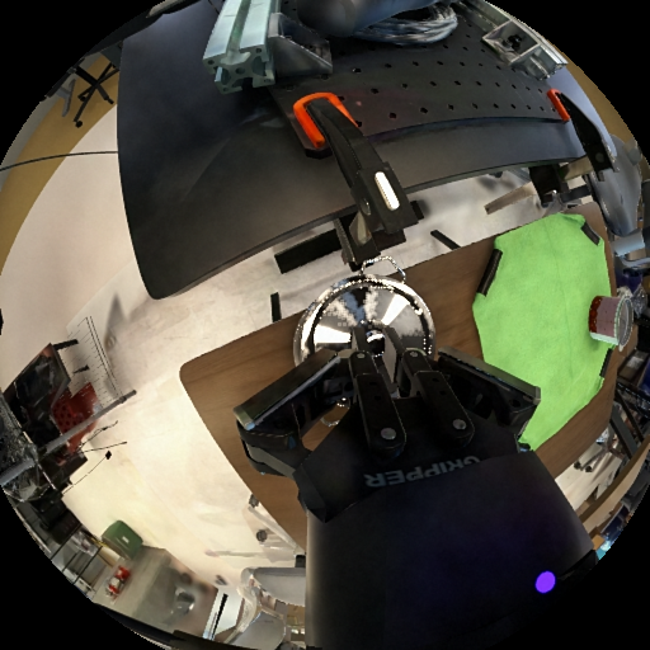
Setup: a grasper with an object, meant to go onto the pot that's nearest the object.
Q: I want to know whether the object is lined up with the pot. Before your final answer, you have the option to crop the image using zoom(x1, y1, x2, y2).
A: zoom(240, 180, 530, 470)
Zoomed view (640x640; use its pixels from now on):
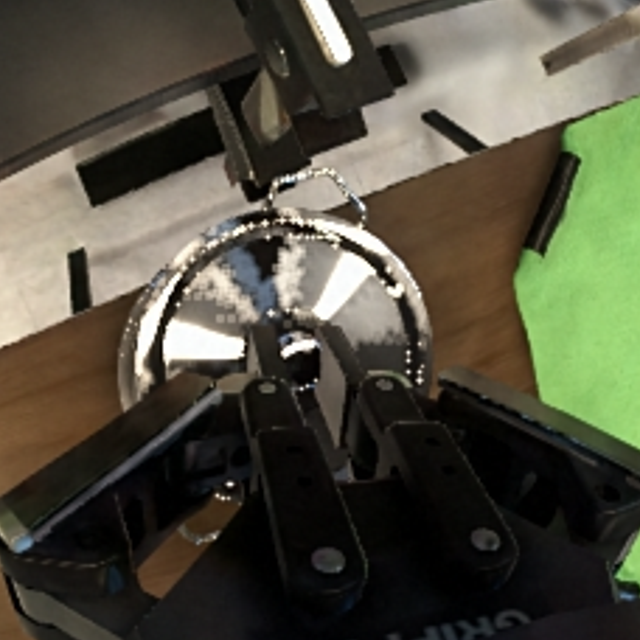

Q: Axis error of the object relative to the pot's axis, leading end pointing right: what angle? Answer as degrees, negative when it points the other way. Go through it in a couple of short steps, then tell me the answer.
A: Leading end at [290, 360]
10 mm back along its center line: [296, 361]
If it were straight, that would be at [296, 367]
The difference has a component of 0.0 px right
At about 3.23 px/mm, that's 0.0 / 3.23 = 0.0 mm
Its tail end leans asin(0.0 / 10) = 0° that way
=> 0

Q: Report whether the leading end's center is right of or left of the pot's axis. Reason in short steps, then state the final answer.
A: Leading end at [290, 360], pot at [263, 374]
Gap along the axis ≈ 10.5 mm
Pushed straight on, it lands at [285, 353]
Its miss has a component of 21.7 px right
Scale that way ≈ 2.9 px/mm
Offset = 21.7 / 2.9 = 7.5 mm
=> right

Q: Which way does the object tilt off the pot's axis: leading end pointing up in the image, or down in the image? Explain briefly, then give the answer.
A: Leading end at [290, 360]
10 mm back along its center line: [296, 361]
If it were straight, that would be at [296, 367]
The difference has a component of 6.0 px up in the image
At about 3.22 px/mm, that's 6.0 / 3.22 = 1.9 mm
Its tail end leans asin(1.9 / 10) = 11° that way, so its leading end points down in the image
=> down

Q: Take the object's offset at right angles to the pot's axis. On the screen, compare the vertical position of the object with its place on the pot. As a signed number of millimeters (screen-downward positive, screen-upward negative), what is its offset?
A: -7.6 mm

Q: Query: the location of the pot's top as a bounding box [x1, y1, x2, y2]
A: [119, 228, 400, 503]

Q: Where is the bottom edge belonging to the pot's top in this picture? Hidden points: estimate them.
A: [257, 505]

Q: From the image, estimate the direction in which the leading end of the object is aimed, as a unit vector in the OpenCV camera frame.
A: [0.01, 0.03, 1.00]
